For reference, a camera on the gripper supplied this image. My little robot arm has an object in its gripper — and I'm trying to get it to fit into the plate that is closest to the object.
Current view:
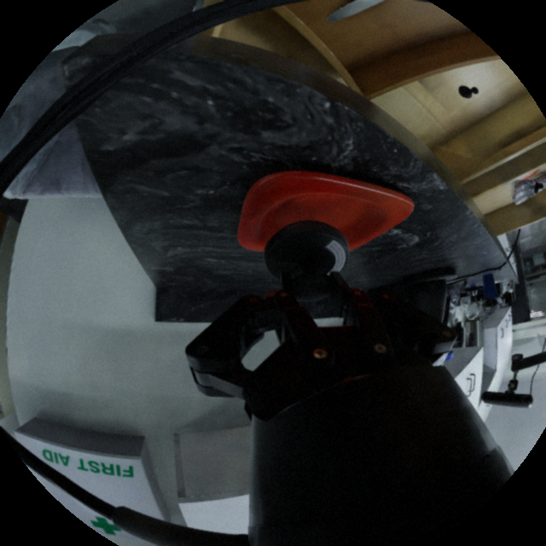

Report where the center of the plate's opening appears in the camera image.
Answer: [320, 230]
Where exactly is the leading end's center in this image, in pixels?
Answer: [305, 249]
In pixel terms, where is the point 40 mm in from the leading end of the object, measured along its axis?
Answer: [311, 286]
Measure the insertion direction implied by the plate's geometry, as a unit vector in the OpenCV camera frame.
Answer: [-0.04, -0.97, 0.22]
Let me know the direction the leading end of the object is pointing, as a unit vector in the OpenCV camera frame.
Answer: [-0.01, -0.79, 0.61]
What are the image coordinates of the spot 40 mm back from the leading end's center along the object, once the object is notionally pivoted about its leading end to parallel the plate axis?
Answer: [309, 293]
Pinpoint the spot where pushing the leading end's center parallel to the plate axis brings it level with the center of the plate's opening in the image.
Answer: [303, 228]
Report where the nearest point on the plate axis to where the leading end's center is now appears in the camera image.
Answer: [322, 250]
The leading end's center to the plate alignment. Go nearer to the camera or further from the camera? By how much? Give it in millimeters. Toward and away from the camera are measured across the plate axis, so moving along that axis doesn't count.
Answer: Can't tell exactly from this view: somewhere between 0.0 mm and 11.0 mm further. A closer look or another angle would help.
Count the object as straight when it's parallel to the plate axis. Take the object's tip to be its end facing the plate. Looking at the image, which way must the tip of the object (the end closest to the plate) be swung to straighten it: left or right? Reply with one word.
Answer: right
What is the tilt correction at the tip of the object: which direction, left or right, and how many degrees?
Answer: Right, 3.5°
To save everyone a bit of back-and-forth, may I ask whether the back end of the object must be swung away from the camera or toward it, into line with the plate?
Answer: Away
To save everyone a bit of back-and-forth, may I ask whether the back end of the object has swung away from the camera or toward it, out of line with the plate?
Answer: Toward
